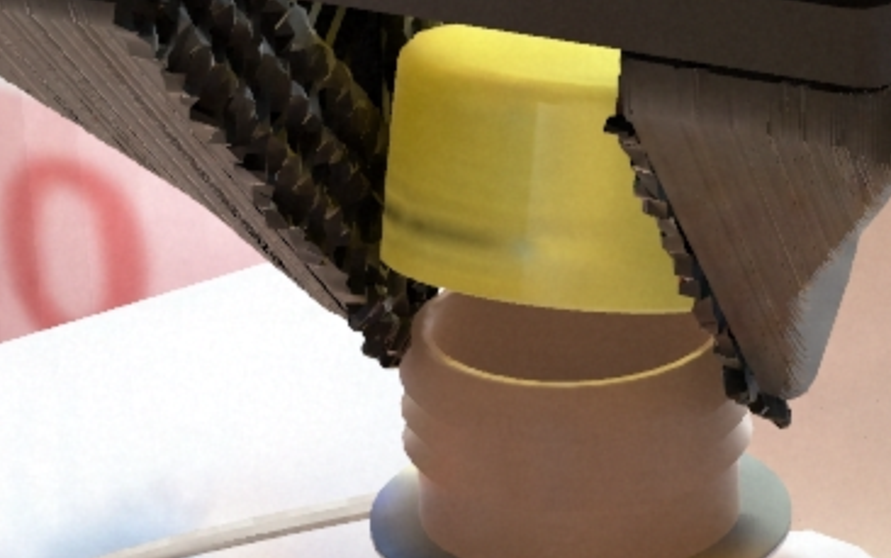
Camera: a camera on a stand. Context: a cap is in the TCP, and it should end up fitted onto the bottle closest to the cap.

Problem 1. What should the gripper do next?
Swing the cap's top 6.8° to the left and 11.6° nearer to the camera, pivoting on its leading end. Shift the cap 3.4 mm further from the camera. Then push it straight on.
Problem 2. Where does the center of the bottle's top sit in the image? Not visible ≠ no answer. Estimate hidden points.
[573, 323]
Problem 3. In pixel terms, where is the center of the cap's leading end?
[576, 270]
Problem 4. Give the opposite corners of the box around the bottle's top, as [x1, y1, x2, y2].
[413, 260, 732, 389]
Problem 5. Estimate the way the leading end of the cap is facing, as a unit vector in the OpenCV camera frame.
[-0.07, 0.98, 0.17]
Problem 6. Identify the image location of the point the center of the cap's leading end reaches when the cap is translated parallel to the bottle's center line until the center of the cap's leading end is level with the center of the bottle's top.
[579, 341]
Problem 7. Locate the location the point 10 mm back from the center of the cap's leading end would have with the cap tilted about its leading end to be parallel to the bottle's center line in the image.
[572, 148]
